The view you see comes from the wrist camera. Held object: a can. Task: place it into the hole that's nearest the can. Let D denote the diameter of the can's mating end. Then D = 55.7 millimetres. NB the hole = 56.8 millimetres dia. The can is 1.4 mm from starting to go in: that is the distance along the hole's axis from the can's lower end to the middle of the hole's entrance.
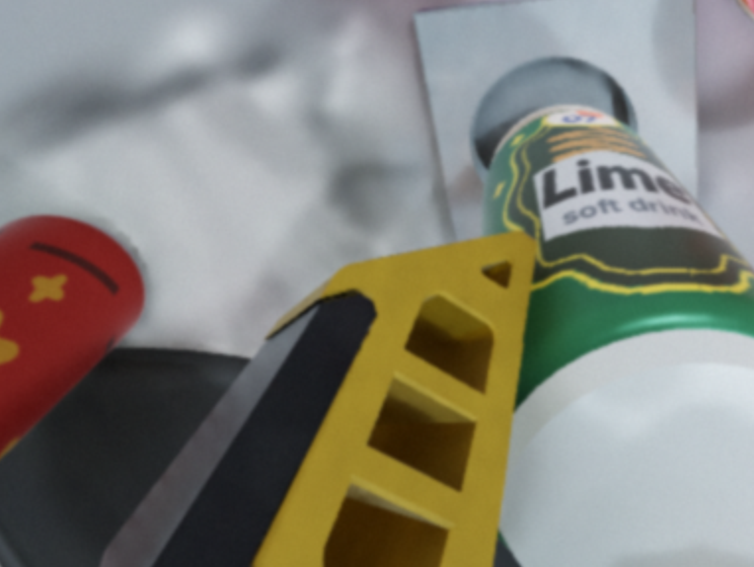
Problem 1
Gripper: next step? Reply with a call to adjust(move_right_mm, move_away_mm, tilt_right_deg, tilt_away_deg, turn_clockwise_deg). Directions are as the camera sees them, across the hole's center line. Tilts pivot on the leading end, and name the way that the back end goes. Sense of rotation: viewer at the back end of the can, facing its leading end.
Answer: adjust(-0.6, -13.9, -1, 0, 0)
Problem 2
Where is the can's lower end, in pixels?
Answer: (566, 179)
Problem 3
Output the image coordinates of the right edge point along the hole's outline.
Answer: (636, 118)
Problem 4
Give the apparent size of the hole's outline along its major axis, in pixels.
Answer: 170 px
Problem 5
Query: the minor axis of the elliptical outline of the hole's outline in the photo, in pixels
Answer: 160 px
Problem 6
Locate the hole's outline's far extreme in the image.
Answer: (574, 215)
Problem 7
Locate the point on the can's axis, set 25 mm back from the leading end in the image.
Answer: (576, 209)
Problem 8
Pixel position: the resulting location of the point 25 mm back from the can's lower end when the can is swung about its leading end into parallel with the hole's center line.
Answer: (575, 210)
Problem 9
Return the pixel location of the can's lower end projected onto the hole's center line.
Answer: (554, 142)
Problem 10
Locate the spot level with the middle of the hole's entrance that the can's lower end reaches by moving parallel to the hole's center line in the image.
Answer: (566, 177)
